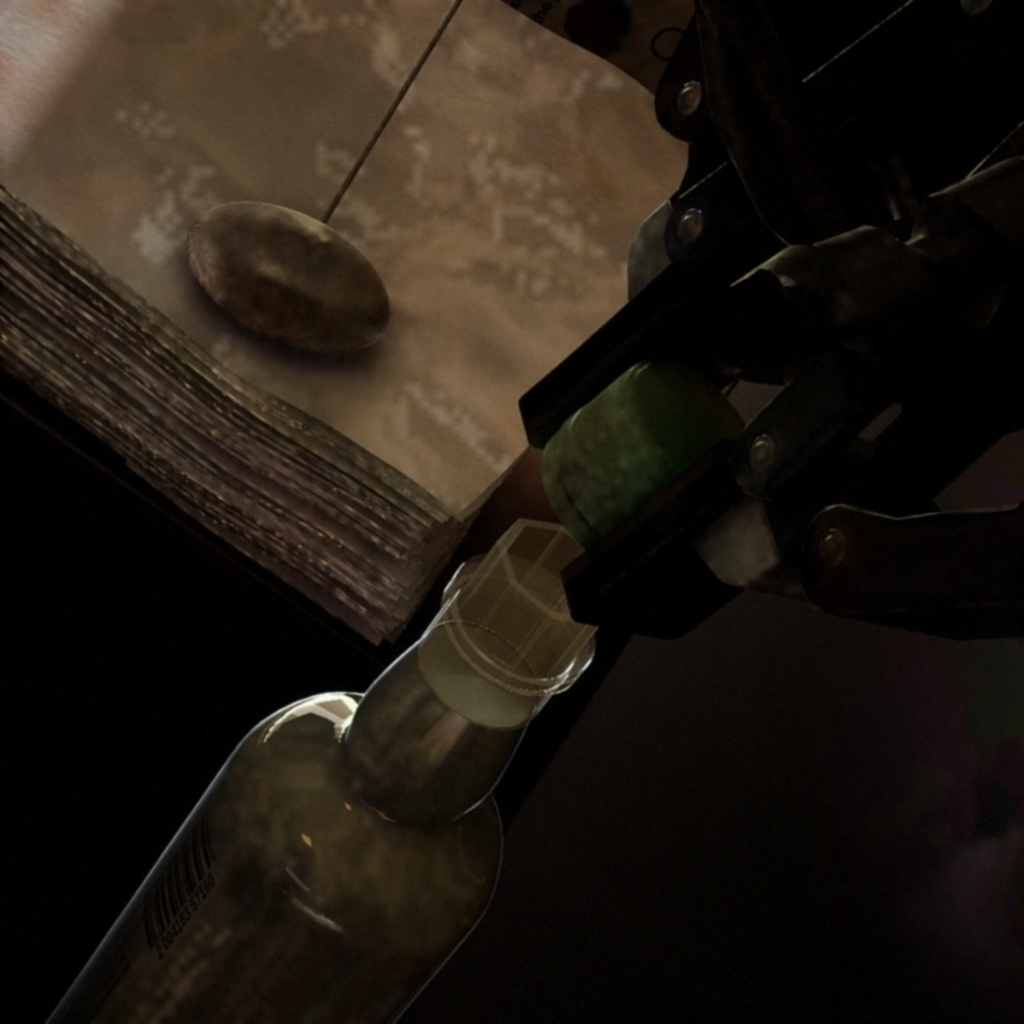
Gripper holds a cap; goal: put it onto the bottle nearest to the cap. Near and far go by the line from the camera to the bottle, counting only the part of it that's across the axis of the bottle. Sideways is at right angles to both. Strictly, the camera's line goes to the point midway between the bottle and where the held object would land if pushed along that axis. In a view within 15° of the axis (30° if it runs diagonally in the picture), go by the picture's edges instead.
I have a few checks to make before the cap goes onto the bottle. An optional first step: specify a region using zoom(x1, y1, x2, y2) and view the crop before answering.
zoom(390, 390, 710, 710)
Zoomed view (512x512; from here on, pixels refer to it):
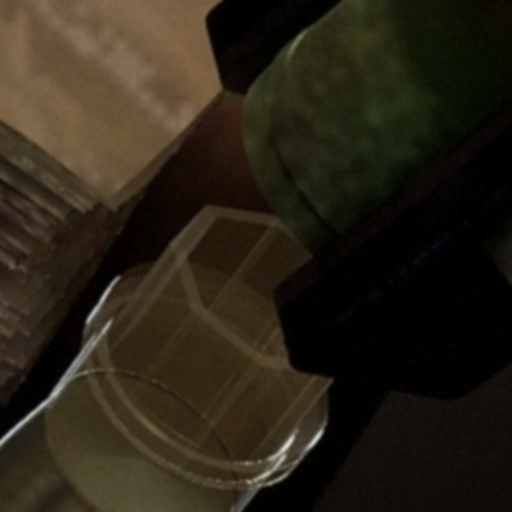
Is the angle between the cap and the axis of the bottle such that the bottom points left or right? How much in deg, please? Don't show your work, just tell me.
left, 10 degrees
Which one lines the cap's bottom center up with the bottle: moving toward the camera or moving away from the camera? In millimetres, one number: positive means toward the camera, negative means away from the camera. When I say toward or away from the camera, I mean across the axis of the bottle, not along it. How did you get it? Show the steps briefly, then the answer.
Bottom at (347, 179), bottle at (269, 289)
Gap along the axis ≈ 12.2 mm
Pushed straight on, it lands at (283, 264)
Its miss has a component of 28.8 px away from the camera
Scale that way ≈ 6.58 px/mm
Offset = 28.8 / 6.58 = 4.4 mm
So: 4.4
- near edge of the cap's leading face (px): (298, 244)
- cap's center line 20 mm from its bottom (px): (490, 60)
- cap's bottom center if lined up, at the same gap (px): (334, 205)
